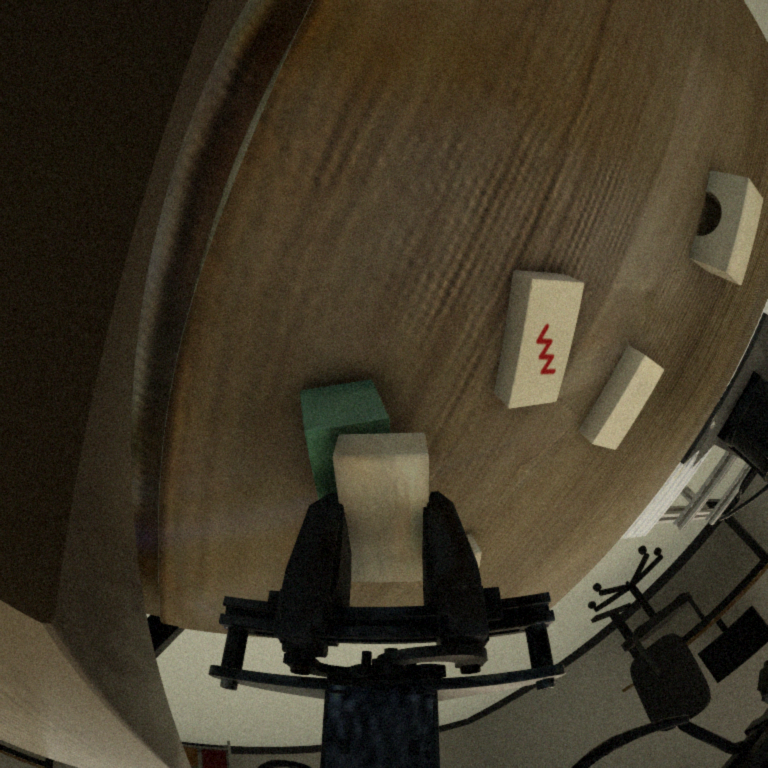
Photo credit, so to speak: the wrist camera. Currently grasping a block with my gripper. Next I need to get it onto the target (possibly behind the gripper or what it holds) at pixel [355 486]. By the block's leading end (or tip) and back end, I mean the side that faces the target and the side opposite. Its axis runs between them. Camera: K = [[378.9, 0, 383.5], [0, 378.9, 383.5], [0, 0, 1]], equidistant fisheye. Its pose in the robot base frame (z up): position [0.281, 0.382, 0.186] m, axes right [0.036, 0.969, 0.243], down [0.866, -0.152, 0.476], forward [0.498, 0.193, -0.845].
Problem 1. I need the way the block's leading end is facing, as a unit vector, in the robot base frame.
[0.16, 0.26, -0.95]
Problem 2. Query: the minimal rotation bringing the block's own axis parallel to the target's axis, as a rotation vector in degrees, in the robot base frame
[-15, 9, 0]
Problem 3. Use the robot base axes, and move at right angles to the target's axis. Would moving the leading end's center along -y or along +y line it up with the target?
-y
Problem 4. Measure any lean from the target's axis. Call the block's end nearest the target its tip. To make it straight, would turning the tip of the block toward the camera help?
Yes
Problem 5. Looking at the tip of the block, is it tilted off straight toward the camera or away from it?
Away
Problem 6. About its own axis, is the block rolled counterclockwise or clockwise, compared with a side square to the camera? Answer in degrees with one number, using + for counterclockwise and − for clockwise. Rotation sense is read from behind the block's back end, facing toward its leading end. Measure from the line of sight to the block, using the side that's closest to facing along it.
3.8
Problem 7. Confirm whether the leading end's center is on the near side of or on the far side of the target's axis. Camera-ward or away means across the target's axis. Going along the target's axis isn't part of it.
far side
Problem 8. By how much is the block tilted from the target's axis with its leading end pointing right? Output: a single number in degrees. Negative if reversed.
13.2
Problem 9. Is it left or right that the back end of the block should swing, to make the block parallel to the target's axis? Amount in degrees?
right, 13.2 degrees
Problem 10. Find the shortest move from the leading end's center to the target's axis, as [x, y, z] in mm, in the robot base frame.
[-0.4, -9.9, 0.0]
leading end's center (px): [386, 502]
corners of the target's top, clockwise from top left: [303, 431], [391, 417], [394, 526], [327, 540]
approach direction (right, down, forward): [-0.24, -0.48, 0.85]
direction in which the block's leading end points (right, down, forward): [0.02, -0.35, 0.94]
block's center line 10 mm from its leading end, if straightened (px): [393, 522]
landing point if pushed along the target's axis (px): [379, 483]
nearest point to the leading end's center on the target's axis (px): [360, 507]
